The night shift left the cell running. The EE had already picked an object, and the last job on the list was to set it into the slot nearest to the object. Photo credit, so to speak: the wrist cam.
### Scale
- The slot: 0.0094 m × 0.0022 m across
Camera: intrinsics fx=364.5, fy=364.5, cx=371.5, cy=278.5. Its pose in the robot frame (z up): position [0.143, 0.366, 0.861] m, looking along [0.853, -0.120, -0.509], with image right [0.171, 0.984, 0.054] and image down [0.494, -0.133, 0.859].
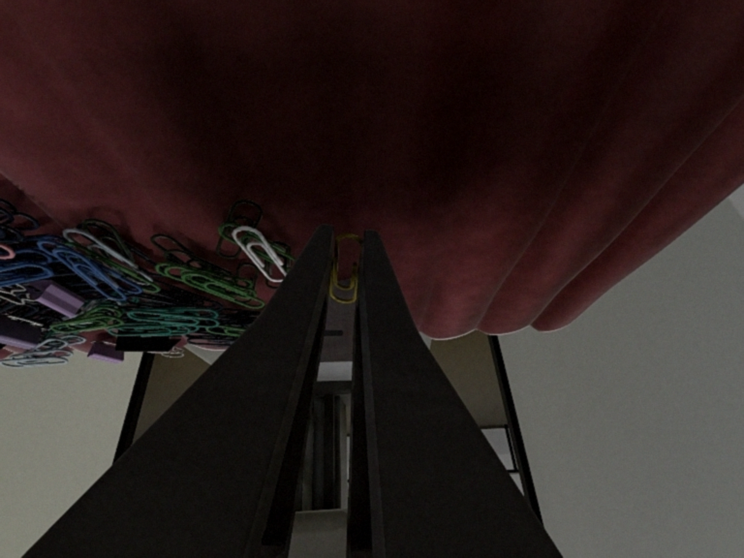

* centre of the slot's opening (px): (329, 333)
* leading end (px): (342, 301)
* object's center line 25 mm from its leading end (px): (347, 246)
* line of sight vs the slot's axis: 22°
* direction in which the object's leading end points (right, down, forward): [-0.12, 0.57, 0.81]
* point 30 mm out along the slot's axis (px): (329, 291)
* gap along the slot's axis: 2.4 cm
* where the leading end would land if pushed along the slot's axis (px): (340, 333)
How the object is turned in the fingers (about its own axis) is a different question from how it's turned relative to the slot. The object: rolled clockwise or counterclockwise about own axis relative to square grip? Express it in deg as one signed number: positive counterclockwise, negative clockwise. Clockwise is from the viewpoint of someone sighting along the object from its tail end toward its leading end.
-10
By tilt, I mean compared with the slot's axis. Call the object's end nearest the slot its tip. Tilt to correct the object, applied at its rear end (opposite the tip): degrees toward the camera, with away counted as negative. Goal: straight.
4°
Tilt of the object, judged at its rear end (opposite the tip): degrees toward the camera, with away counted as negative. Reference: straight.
-4°
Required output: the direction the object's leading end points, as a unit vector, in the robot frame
[0.95, -0.29, 0.07]
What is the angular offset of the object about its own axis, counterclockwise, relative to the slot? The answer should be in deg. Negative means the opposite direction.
-16
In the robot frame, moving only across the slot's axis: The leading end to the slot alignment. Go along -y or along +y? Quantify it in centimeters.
-y, 0.3 cm
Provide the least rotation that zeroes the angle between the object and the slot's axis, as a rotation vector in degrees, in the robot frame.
[1, 4, 1]
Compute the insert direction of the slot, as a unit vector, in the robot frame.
[0.96, -0.27, 0.00]
